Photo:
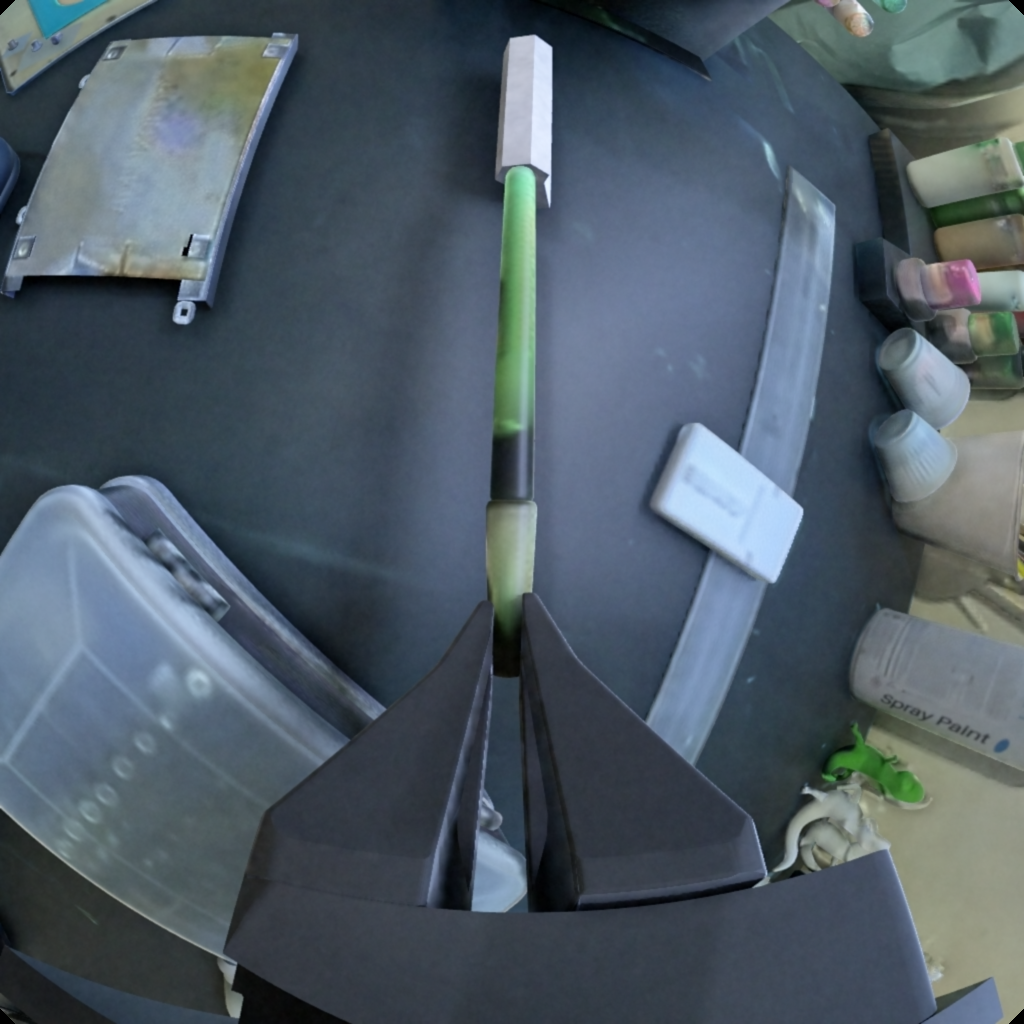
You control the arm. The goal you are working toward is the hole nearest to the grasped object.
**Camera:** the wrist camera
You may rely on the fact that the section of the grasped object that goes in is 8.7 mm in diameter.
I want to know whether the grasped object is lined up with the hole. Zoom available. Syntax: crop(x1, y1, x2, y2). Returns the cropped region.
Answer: crop(460, 90, 650, 280)
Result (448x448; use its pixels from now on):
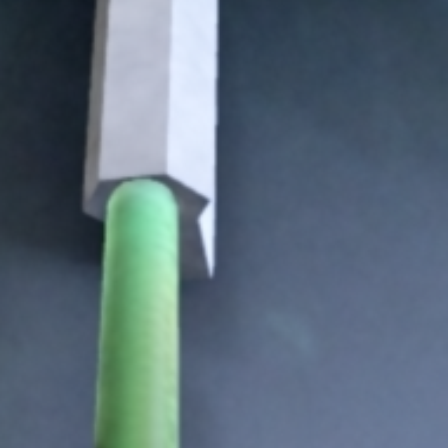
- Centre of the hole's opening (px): [147, 205]
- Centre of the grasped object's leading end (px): [142, 193]
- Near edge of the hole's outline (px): [148, 186]
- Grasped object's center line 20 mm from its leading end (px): [139, 325]
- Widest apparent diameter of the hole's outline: 75 px
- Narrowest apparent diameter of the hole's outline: 37 px
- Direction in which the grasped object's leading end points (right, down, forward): [0.03, -1.00, 0.01]
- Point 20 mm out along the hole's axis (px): [141, 340]
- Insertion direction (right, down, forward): [0.04, -0.99, -0.11]
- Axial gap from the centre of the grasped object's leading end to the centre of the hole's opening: 3.5 mm
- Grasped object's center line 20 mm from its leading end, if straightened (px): [137, 336]
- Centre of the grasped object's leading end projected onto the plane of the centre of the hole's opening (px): [143, 170]

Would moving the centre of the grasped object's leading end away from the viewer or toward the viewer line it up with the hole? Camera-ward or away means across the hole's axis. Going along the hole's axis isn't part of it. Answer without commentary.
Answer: Away

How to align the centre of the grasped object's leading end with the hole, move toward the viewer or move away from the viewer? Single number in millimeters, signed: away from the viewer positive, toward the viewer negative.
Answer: 8.3

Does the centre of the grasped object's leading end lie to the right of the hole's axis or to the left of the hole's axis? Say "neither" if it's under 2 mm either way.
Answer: neither

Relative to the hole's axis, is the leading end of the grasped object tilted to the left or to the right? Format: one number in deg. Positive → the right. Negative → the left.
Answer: -1

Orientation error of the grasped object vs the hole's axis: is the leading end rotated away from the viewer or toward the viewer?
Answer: Away
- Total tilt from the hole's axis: 7°
